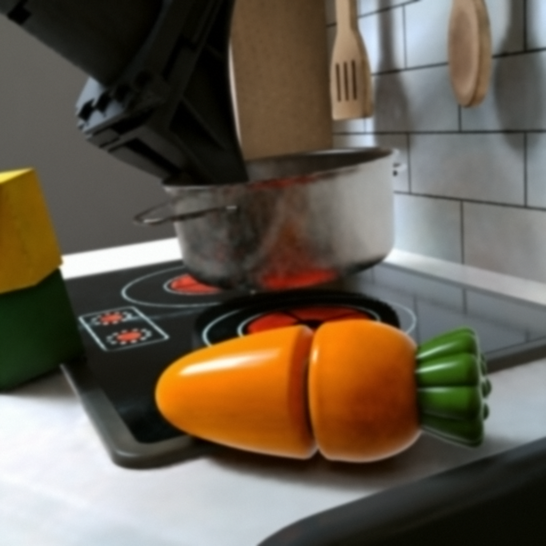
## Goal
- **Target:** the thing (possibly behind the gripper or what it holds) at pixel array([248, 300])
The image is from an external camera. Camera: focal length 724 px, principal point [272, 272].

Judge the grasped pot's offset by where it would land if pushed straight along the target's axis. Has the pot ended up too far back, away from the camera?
Yes

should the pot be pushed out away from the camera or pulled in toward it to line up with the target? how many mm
pulled in toward the camera, 19 mm

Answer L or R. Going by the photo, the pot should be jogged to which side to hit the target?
L

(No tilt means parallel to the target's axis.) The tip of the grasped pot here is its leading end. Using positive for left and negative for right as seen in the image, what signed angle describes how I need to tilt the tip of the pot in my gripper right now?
2.4°
